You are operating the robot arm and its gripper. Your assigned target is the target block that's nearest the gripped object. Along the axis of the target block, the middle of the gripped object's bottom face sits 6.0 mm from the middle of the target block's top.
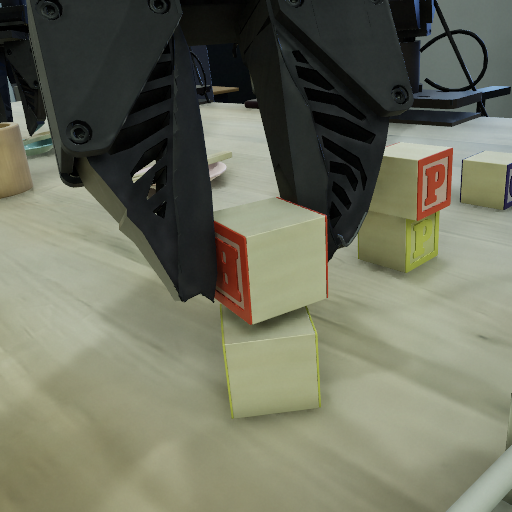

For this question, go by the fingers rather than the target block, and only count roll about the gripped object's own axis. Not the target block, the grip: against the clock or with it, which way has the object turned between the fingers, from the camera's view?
against
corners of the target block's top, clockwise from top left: (219,303), (302,293), (318,333), (221,344)
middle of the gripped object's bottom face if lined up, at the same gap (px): (263,301)
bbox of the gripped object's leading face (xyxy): [208, 271, 328, 325]

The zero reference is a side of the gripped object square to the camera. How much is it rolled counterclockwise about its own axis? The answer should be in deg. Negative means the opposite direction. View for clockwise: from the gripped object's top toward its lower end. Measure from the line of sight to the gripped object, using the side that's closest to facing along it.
31
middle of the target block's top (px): (265,317)
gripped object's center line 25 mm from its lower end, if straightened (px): (260,226)

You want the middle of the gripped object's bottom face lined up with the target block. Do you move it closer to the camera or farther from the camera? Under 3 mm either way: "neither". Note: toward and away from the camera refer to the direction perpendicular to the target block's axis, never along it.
closer

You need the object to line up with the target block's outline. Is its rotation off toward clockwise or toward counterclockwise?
It's off toward counterclockwise.

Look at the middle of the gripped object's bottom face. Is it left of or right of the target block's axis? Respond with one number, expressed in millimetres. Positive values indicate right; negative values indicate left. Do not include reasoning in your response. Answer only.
1.2

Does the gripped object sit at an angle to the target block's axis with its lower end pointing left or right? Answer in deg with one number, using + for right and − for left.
-1
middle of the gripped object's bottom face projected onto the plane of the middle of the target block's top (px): (268,311)
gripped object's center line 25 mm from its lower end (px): (262,226)
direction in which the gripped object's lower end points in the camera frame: [0.06, 0.93, 0.37]
